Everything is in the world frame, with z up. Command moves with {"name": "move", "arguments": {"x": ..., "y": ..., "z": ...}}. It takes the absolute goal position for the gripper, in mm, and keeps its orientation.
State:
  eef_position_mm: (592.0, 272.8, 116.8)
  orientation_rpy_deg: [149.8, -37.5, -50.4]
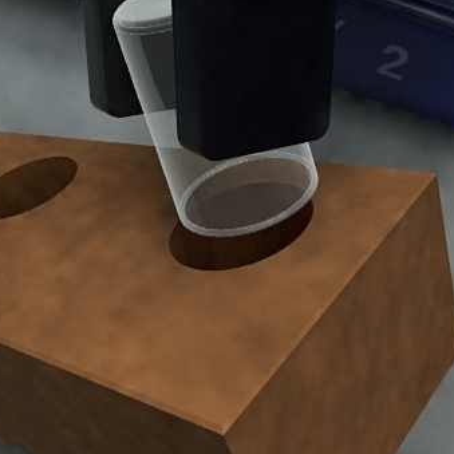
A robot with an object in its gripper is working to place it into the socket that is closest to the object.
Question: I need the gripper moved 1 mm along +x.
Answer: {"name": "move", "arguments": {"x": 593.0, "y": 272.8, "z": 116.8}}
